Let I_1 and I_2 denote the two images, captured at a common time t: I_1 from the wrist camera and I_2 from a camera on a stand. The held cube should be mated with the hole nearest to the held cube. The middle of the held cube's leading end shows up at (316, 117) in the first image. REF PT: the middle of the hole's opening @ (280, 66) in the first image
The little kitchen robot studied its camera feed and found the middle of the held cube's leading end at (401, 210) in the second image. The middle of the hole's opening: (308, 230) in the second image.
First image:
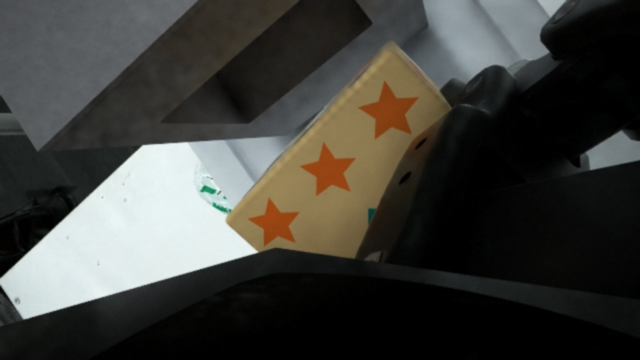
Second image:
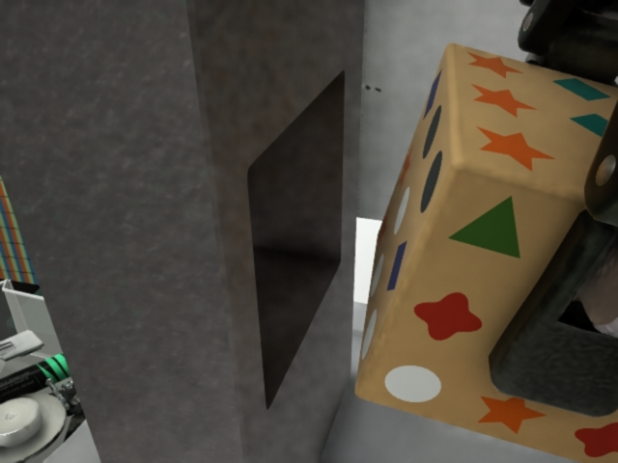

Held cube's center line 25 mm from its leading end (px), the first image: (378, 177)
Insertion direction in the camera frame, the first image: [-0.57, -0.82, 0.06]
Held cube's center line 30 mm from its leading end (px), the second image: (537, 248)
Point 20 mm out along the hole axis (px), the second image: (394, 244)
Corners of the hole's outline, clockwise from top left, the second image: (344, 67), (340, 262), (266, 413), (246, 169)
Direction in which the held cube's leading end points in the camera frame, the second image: [-0.96, -0.27, 0.03]
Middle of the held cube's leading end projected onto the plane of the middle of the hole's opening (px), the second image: (310, 196)
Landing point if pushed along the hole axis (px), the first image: (276, 59)
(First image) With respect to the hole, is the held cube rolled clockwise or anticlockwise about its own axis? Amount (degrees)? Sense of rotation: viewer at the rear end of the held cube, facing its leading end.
Anticlockwise, 2°
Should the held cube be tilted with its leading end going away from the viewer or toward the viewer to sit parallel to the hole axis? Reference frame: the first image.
Away
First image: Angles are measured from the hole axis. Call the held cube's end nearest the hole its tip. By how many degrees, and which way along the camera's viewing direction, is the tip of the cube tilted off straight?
11° toward the camera
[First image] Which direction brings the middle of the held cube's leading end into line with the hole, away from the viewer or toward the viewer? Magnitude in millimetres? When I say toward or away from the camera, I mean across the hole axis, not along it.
Away, 8 mm
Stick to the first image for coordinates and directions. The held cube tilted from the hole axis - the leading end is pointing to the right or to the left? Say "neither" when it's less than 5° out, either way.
Left
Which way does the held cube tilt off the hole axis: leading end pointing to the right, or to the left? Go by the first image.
Left
